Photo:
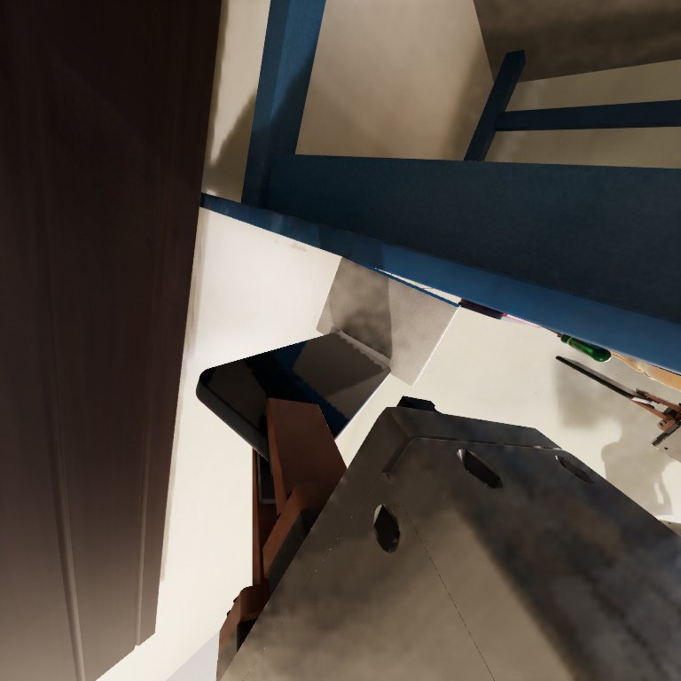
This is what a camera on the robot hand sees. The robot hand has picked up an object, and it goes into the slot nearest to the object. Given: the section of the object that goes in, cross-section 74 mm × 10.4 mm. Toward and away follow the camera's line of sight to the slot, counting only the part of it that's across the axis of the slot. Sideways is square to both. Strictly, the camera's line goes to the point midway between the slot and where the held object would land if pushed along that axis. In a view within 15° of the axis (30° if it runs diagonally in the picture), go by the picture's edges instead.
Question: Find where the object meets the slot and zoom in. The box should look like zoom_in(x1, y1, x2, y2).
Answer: zoom_in(130, 220, 460, 550)
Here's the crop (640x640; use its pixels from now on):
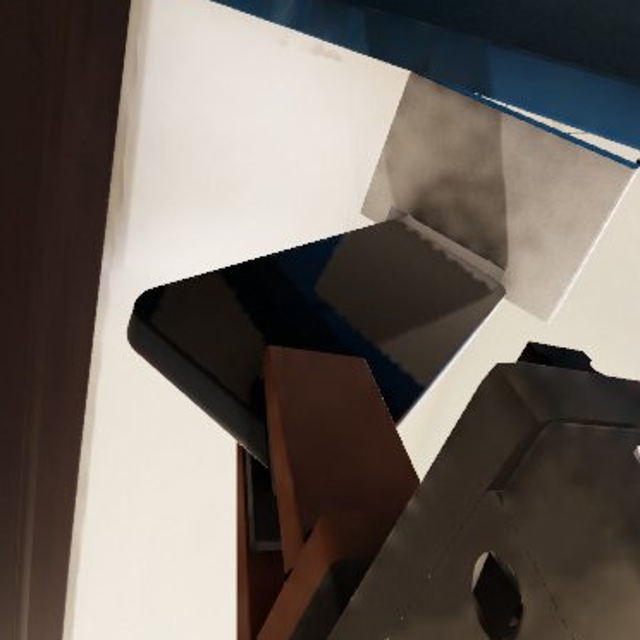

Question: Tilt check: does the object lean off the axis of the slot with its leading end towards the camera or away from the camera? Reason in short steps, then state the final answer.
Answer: Leading end at (447, 258)
50 mm back along its center line: (412, 280)
If it were straight, that would be at (404, 282)
The difference has a component of 7.2 px towards the camera
At about 1.86 px/mm, that's 7.2 / 1.86 = 3.9 mm
Its back end leans asin(3.9 / 50) = 4° that way, so its leading end points away from the camera
Answer: away
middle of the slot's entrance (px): (442, 244)
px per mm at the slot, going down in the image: 1.8
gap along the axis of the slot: 2.5 mm
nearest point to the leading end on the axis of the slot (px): (440, 245)
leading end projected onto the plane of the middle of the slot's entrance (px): (449, 258)
